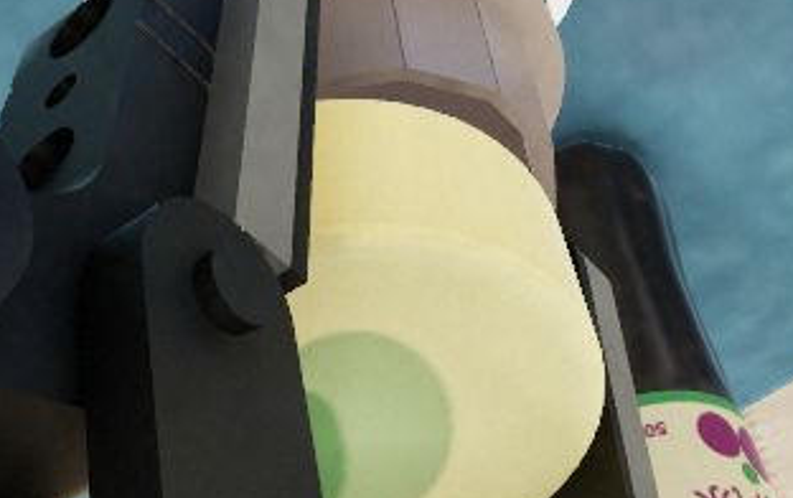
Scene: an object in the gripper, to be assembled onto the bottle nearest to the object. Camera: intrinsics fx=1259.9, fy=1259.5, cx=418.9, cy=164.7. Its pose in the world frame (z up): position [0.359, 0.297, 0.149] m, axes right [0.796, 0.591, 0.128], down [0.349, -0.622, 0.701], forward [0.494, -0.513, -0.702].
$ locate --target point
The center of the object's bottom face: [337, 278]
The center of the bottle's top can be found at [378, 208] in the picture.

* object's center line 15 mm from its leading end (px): [352, 406]
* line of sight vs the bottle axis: 47.1°
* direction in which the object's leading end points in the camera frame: [-0.13, -0.61, 0.79]
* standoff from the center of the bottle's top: 8.0 mm
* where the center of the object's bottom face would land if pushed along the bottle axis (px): [330, 213]
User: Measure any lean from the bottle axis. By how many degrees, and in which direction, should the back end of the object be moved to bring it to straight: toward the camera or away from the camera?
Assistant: 7.3°, away from the camera
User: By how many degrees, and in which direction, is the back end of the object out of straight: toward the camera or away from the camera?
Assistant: 7.3°, toward the camera
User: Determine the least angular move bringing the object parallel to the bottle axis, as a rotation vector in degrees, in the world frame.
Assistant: [6, 4, 0]
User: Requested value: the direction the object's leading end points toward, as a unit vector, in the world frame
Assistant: [0.07, -0.10, -0.99]
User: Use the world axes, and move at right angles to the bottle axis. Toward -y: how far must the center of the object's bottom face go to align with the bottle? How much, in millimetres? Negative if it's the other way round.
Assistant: -2.7
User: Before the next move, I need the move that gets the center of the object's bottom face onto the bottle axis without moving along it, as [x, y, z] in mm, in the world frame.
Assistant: [3.6, 2.7, 0.0]
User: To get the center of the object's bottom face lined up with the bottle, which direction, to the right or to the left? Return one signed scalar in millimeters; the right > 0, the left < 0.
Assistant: +4.5
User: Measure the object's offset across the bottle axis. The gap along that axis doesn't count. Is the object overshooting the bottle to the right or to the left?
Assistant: left
